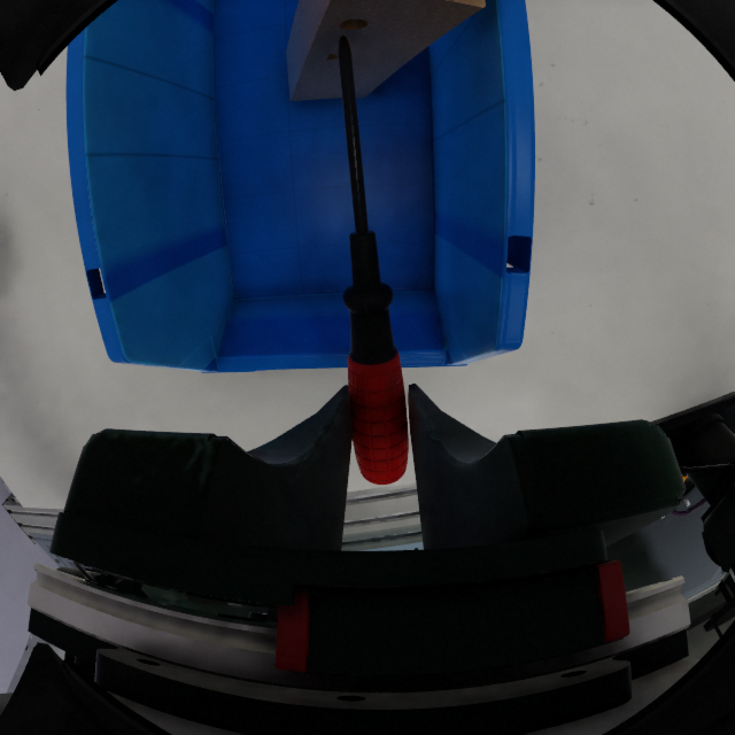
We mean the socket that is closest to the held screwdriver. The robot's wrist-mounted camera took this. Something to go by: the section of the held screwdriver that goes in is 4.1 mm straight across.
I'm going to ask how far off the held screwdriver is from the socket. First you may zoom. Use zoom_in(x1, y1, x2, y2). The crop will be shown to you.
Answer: zoom_in(270, 0, 410, 140)
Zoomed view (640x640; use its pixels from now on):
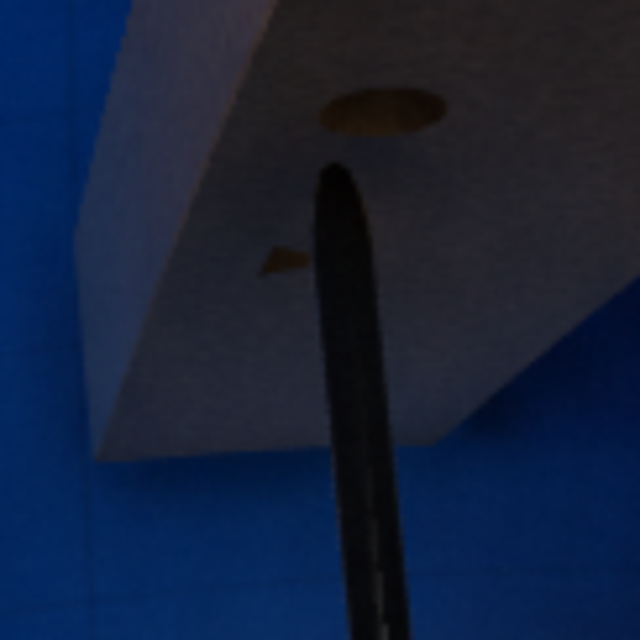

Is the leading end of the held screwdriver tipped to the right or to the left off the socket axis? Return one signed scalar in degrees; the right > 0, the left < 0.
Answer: -0.2

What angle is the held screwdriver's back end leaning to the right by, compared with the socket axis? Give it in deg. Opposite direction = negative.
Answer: 0.2

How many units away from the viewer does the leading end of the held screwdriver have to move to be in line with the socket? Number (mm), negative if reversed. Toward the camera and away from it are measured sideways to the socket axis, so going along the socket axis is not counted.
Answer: -3.9

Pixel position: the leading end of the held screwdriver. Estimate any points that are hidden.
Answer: x=333, y=165

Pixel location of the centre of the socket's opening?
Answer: x=383, y=112

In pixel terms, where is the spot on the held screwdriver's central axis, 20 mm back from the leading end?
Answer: x=360, y=428

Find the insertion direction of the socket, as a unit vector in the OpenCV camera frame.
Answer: [-0.08, -0.89, -0.45]

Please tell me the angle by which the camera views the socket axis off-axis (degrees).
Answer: 65.2°

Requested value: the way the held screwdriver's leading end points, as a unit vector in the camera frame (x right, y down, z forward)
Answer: [-0.09, -0.87, -0.48]

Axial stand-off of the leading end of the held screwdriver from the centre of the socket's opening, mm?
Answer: 2.1 mm

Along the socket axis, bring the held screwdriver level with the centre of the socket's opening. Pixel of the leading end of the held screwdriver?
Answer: x=331, y=139
